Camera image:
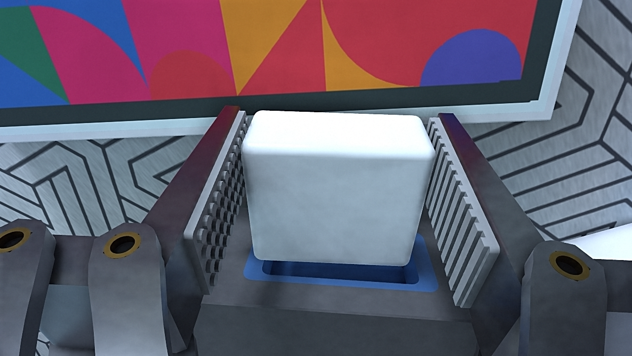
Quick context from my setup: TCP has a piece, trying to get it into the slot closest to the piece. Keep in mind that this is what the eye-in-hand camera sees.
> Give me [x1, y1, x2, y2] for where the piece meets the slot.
[200, 66, 490, 356]
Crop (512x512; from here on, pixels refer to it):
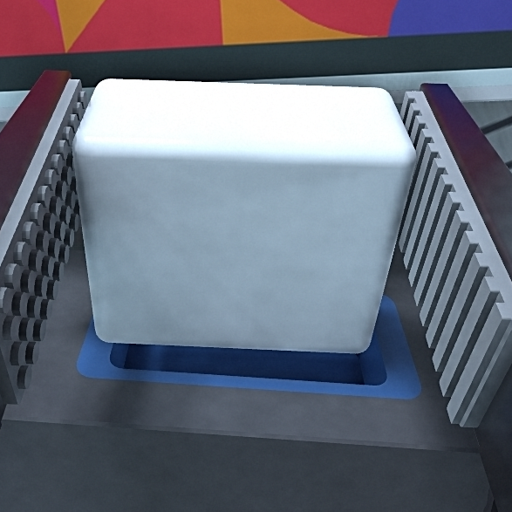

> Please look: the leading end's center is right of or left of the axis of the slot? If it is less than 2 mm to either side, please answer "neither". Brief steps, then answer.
Leading end at [231, 309], slot at [247, 331]
Gap along the axis ≈ 8.2 mm
Pushed straight in, it lands at [230, 336]
Its miss has a component of 16.7 px left
Scale that way ≈ 4.28 px/mm
Offset = 16.7 / 4.28 = 3.9 mm
=> left

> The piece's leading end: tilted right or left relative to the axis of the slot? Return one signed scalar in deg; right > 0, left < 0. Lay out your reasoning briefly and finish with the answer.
Leading end at [231, 309]
50 mm back along its center line: [243, 111]
If it were straight, that would be at [245, 99]
The difference has a component of 0.8 px left
At about 5.48 px/mm, that's 0.8 / 5.48 = 0.1 mm
Its rear end leans asin(0.1 / 50) = 0° that way
=> 0

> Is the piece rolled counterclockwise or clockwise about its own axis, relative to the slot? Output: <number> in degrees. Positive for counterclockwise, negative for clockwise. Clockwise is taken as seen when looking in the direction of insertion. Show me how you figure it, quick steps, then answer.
Across its leading end, its midline runs from [106, 303] to [358, 314]
Matched to the slot, that would run from [107, 302] to [358, 316]
So it's rolled about 1° counterclockwise
=> 1

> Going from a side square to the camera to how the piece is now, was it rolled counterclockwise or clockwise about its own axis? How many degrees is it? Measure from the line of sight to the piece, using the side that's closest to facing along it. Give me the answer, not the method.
2° counterclockwise

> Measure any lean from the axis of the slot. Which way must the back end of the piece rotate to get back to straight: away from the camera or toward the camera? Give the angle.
Away from the camera, 6°

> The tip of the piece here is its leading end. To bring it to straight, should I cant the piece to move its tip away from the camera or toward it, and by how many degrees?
Tip toward the camera, 6°

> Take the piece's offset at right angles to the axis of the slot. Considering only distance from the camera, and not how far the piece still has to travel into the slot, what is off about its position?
It is too close to the camera

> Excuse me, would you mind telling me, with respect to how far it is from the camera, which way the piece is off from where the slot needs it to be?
Too near the camera

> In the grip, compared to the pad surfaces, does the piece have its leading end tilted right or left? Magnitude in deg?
0°
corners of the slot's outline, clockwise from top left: [129, 285], [367, 300], [390, 386], [106, 367]
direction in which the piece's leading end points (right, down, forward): [-0.02, 0.81, 0.58]
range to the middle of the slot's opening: 14.9 cm
